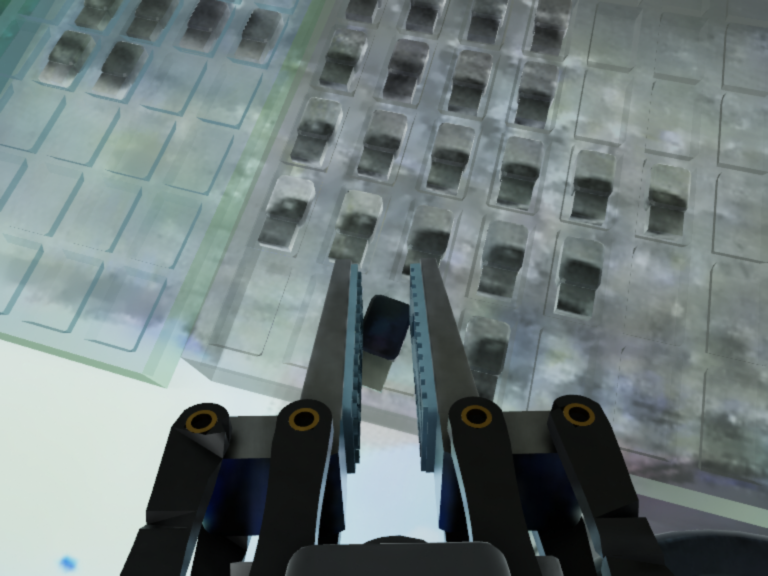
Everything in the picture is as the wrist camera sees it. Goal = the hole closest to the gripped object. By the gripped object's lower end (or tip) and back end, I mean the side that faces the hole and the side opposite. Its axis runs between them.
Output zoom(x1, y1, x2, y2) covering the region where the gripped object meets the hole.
zoom(290, 260, 490, 460)
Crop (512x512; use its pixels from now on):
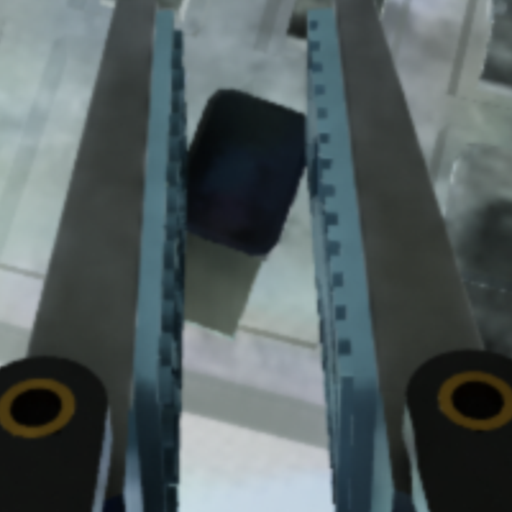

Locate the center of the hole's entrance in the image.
[283, 208]

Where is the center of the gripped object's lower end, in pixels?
[229, 217]

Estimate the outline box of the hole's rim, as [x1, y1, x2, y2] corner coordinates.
[177, 74, 385, 351]

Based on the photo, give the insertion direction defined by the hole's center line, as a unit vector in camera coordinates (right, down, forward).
[0.03, 0.38, 0.92]

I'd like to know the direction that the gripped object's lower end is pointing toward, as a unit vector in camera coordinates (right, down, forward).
[0.01, 0.28, 0.96]

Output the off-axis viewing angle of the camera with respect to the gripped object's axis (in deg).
11

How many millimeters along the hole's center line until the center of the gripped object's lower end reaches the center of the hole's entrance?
8.1 mm

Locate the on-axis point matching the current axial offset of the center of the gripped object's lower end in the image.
[283, 189]

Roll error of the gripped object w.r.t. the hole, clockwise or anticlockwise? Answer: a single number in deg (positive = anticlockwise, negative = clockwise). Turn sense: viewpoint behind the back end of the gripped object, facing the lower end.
-5

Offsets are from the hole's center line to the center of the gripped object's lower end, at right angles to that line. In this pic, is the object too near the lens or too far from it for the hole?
Too near

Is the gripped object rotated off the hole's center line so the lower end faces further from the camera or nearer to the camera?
further

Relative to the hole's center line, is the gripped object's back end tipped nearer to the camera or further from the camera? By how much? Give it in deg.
6° nearer

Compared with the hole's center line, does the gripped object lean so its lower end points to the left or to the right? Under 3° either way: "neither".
neither

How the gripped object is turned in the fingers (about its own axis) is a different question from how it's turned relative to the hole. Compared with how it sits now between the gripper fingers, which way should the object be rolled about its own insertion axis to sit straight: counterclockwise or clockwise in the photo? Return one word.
counterclockwise
